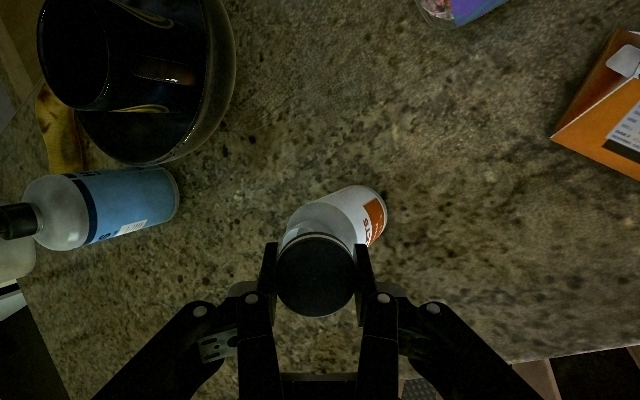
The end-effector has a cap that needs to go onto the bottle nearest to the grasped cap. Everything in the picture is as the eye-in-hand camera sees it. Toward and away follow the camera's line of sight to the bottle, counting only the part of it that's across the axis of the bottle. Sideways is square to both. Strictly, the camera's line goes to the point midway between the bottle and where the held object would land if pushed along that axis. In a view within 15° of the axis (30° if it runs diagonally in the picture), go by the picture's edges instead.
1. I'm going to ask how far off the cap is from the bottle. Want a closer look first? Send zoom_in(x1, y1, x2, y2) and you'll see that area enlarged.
zoom_in(240, 170, 420, 350)
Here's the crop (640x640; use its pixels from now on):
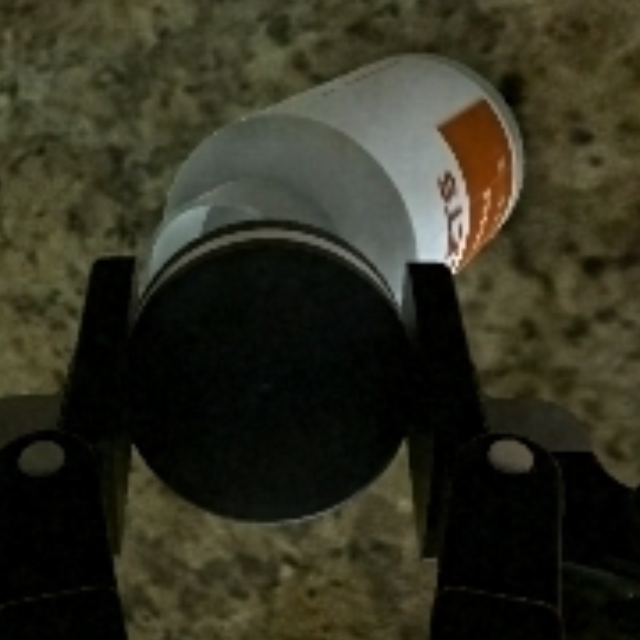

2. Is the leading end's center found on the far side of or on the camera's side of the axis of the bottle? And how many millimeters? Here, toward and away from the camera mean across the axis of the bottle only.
Camera's side, 14 mm

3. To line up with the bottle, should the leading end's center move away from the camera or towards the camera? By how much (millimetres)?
Away, 14 mm

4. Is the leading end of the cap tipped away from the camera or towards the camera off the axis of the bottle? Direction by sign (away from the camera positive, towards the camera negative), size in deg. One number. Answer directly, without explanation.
21.1

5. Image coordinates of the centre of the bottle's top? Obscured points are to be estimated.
(224, 290)

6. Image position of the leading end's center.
(268, 350)

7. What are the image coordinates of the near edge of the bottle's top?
(289, 239)

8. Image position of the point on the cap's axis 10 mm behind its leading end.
(268, 378)

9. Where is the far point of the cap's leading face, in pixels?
(171, 440)

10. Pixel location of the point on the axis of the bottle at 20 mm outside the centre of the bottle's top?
(162, 333)

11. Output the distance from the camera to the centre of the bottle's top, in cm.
19.9 cm

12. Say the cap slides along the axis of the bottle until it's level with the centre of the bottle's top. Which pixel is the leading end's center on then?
(323, 303)

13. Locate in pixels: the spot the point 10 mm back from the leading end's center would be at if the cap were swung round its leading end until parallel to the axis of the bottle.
(236, 377)
